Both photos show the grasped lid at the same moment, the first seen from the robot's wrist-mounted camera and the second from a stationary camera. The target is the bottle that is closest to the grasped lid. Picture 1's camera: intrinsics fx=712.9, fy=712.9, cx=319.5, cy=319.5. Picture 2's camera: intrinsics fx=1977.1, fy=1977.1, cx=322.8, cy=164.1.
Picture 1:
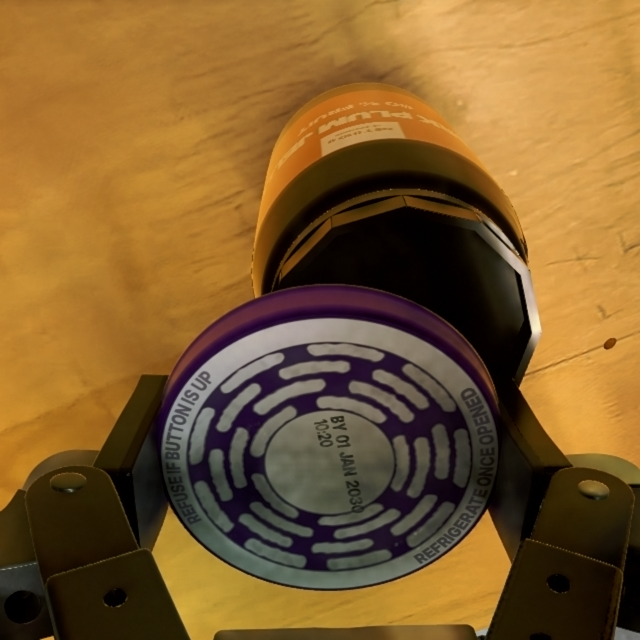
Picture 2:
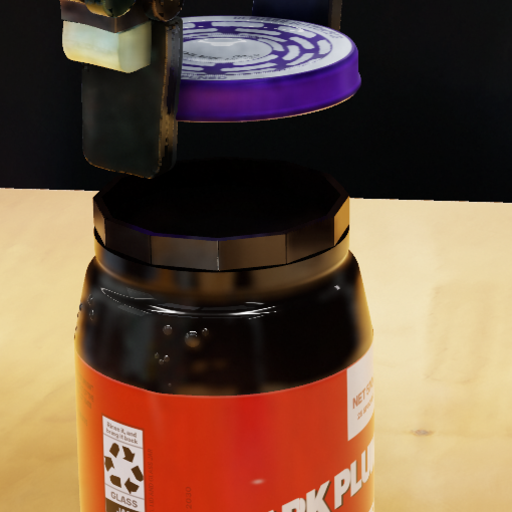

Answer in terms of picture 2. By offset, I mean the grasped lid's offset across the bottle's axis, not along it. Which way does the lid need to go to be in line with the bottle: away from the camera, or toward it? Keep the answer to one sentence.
It needs to go toward the camera.
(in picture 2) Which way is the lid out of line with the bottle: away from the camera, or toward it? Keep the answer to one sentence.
It is out of line away from the camera.
